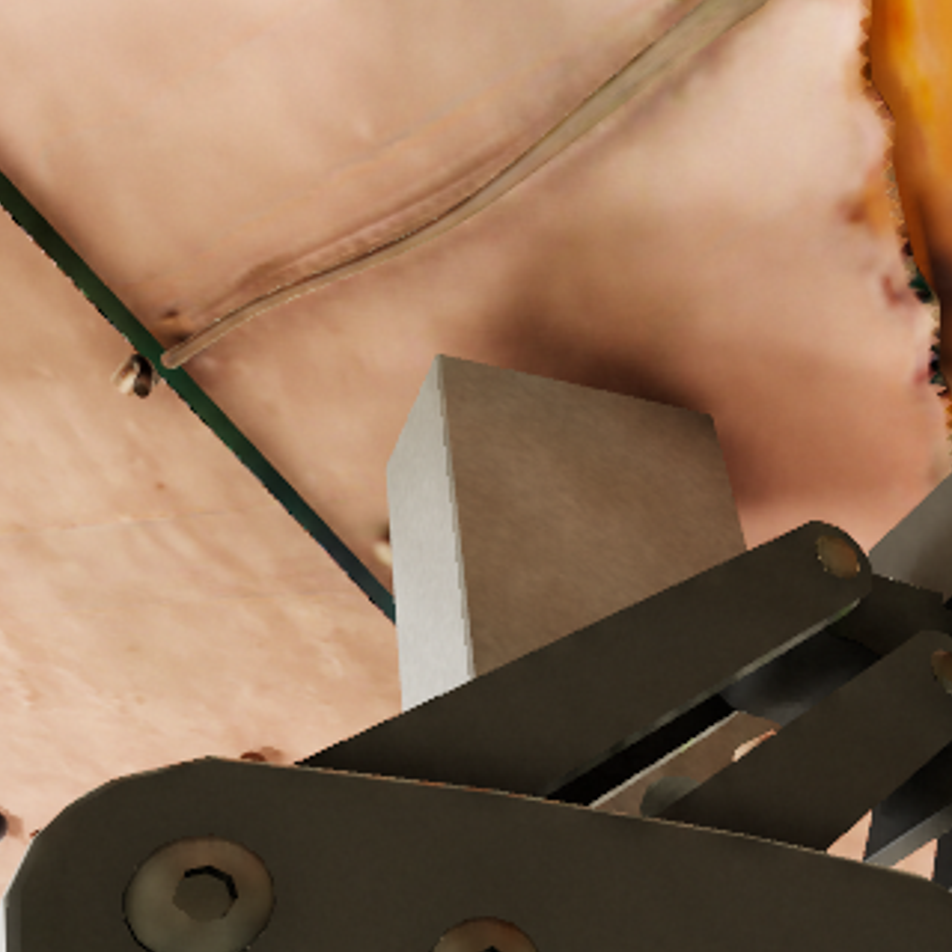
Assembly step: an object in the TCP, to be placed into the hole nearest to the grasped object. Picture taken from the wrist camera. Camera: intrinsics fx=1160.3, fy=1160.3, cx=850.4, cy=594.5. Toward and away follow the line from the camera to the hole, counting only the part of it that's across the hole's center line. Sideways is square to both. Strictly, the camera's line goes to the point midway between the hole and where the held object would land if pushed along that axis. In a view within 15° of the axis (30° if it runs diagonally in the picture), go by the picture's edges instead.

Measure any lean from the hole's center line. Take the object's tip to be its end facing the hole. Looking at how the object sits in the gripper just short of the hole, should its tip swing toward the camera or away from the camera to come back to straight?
Its tip should swing 7° away from the camera.

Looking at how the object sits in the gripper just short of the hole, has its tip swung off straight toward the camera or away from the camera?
Its tip has swung 7° toward the camera.

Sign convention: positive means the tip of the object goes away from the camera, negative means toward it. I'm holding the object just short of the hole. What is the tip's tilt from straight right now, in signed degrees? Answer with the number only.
-7

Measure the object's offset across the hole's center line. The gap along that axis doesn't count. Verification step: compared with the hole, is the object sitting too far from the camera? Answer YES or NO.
YES

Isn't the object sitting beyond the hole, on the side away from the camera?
Yes

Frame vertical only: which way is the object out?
Toward the bottom
